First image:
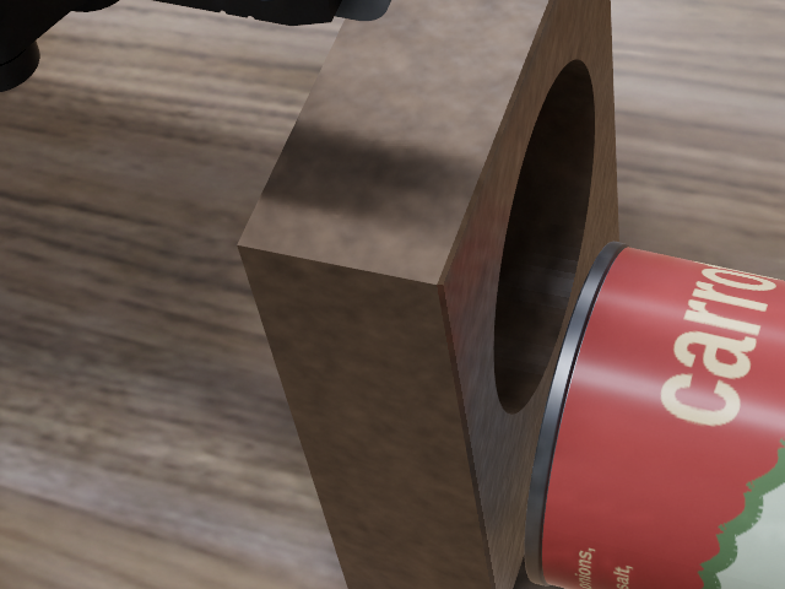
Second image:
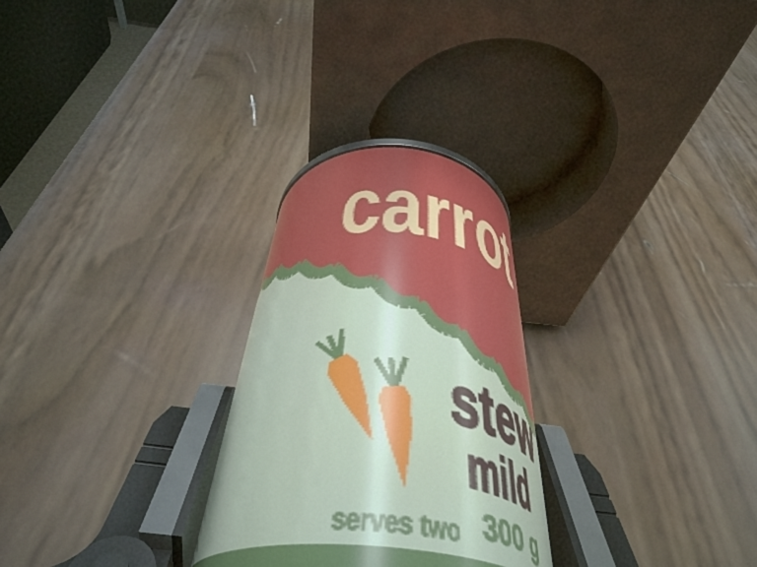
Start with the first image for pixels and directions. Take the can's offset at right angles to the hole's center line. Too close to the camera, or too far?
Too far.

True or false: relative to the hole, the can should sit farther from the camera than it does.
False

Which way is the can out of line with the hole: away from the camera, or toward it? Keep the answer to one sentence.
It is out of line away from the camera.

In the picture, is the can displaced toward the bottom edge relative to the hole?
Yes
